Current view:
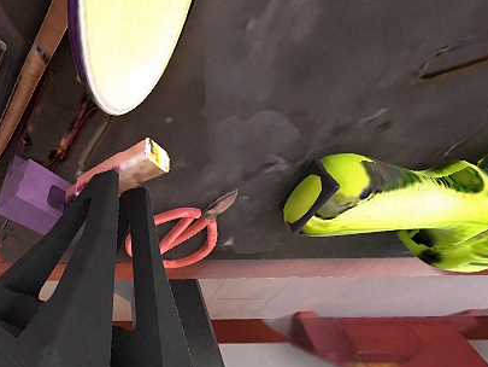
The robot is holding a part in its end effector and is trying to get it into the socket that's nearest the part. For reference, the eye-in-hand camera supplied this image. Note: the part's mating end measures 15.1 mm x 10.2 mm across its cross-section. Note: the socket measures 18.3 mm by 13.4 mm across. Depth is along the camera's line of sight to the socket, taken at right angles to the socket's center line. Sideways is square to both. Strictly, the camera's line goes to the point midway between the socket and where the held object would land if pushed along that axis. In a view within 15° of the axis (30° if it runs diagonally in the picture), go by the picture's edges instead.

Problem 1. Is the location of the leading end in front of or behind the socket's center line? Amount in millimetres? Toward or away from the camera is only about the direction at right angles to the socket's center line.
Behind, 7.0 mm

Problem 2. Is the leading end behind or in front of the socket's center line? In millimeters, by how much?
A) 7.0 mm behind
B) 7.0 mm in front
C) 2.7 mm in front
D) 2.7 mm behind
A
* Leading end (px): [73, 197]
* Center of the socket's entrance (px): [62, 200]
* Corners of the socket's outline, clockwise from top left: [51, 183], [77, 198], [72, 218], [45, 203]
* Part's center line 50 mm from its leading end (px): [140, 162]
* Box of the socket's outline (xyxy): [45, 183, 77, 218]
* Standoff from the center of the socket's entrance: 1.6 mm
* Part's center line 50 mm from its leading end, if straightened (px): [141, 160]
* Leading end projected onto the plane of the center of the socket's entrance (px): [72, 198]
